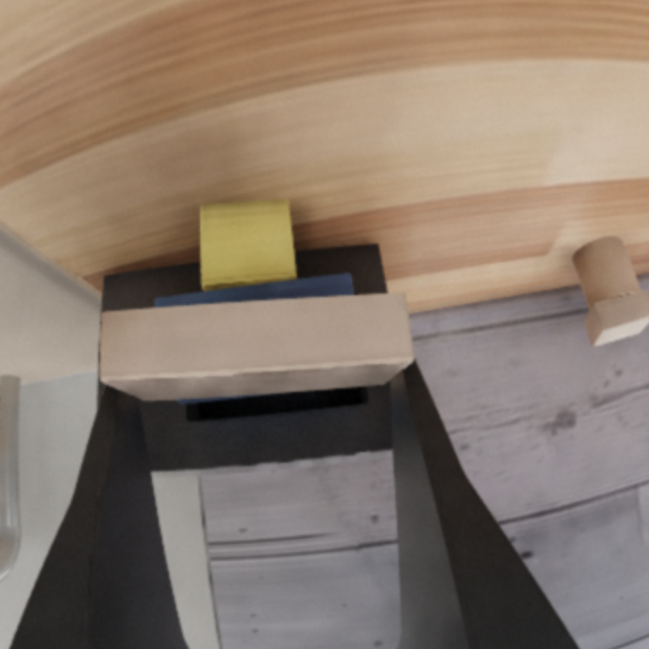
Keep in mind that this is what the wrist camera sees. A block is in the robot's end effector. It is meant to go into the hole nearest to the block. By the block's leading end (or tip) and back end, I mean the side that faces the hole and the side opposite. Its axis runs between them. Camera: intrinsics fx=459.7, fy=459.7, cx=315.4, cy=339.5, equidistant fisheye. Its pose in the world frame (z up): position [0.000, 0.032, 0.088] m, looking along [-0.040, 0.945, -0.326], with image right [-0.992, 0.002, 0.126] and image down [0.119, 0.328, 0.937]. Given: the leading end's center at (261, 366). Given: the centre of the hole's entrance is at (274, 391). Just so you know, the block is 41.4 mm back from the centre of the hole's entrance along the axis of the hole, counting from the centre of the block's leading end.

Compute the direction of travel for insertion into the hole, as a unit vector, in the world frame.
[0.00, 1.00, 0.00]

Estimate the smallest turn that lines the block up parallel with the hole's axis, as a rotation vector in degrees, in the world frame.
[5, 0, 3]

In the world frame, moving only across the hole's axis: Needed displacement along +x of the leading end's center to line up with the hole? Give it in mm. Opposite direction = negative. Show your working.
Move right ≈ -0.5 mm, along [-0.99, 0.00, 0.13]
Move down in the image ≈ -3.3 mm, along [0.13, 0.00, 0.99]
x: -0.5 × -0.99 + -3.3 × 0.13 = 0.1 mm
Answer: 0.1

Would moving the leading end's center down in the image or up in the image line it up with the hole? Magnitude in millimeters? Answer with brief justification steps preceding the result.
Leading end at (261, 366), hole at (274, 391)
Gap along the axis ≈ 41.4 mm
Pushed straight in, it lands at (275, 400)
Its miss has a component of 9.8 px down in the image
Scale that way ≈ 2.98 px/mm
Offset = 9.8 / 2.98 = 3.3 mm
Answer: up, 3.3 mm

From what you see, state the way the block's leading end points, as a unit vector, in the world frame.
[0.05, 0.99, -0.09]

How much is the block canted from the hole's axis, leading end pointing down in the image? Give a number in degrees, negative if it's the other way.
-5

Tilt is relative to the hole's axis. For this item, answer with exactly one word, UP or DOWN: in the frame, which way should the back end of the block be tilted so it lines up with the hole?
UP

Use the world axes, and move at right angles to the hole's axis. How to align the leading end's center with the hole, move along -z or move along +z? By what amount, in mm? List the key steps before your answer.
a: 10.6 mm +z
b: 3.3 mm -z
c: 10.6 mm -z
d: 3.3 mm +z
Move right ≈ -0.5 mm, along [-0.99, 0.00, 0.13]
Move down in the image ≈ -3.3 mm, along [0.13, 0.00, 0.99]
z: -0.5 × 0.13 + -3.3 × 0.99 = -3.3 mm
Answer: b
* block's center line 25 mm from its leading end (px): (253, 340)
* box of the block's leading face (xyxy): [142, 330, 385, 401]
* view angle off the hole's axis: 14 degrees
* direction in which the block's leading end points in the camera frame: [-0.06, 0.25, 0.97]
